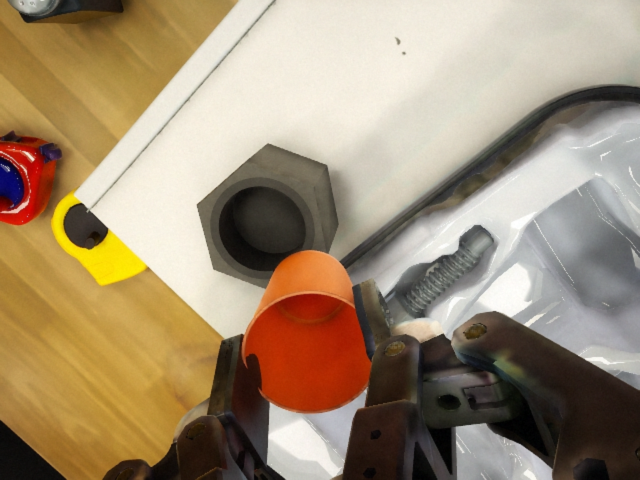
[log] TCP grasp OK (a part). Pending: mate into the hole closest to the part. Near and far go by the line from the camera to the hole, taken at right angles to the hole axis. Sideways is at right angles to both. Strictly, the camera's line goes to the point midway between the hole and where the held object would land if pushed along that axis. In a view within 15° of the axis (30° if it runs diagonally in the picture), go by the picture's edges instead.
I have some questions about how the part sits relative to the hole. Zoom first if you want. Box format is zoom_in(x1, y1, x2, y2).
zoom_in(150, 100, 470, 420)
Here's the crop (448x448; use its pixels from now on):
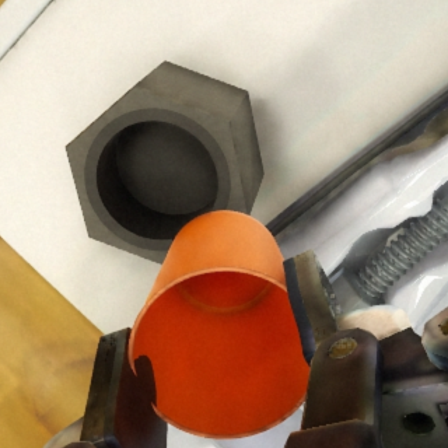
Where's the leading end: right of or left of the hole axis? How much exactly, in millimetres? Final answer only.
Right, 27.2 mm
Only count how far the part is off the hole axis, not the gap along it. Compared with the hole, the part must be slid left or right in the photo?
Left
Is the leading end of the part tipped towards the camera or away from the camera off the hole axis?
Away
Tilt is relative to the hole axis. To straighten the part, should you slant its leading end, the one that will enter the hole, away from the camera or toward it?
toward
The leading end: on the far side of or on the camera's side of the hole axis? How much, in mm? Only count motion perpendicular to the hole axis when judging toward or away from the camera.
Far side, 1.4 mm
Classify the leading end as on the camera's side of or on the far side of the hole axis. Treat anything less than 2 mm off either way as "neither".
neither
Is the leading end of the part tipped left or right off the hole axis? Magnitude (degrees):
Left, 7°
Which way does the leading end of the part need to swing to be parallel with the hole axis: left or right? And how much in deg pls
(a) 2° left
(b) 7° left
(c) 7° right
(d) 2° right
c
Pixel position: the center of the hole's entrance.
[156, 181]
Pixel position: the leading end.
[224, 261]
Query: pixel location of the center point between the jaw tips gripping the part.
[224, 323]
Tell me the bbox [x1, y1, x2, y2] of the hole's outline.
[96, 121, 217, 239]
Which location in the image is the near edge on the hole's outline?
[183, 128]
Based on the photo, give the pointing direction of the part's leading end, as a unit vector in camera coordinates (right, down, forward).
[-0.01, -0.32, 0.95]
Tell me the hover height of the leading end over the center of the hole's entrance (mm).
23.7 mm
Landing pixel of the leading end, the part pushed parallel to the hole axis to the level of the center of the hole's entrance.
[236, 229]
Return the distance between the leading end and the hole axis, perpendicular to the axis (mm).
27.3 mm
